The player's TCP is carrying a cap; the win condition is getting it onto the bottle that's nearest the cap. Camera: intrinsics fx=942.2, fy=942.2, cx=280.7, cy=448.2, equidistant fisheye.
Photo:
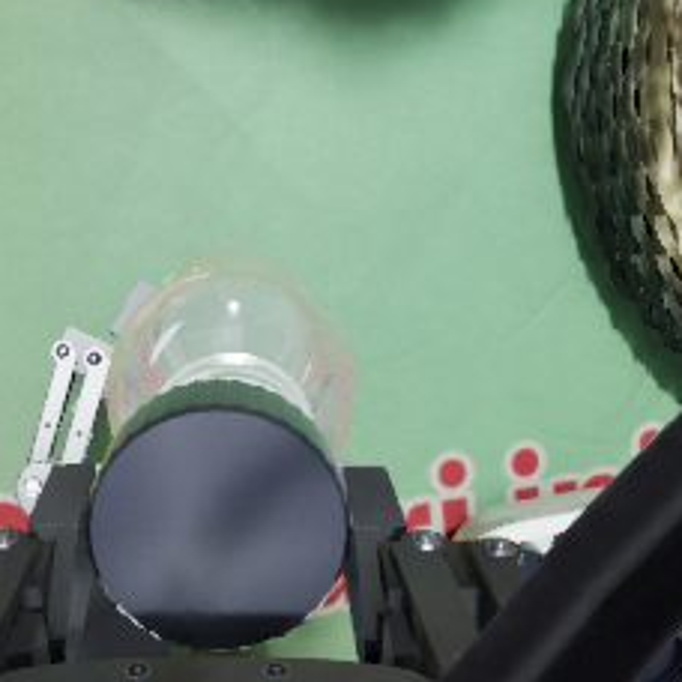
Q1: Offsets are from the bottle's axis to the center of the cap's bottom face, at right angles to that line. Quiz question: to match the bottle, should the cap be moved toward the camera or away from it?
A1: Away from it
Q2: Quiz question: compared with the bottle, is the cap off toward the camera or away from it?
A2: Toward it
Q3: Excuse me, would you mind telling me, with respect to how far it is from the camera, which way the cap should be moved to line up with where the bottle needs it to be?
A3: Farther from the camera
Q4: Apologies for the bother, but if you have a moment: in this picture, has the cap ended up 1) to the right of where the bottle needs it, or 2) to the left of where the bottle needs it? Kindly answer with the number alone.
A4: 2
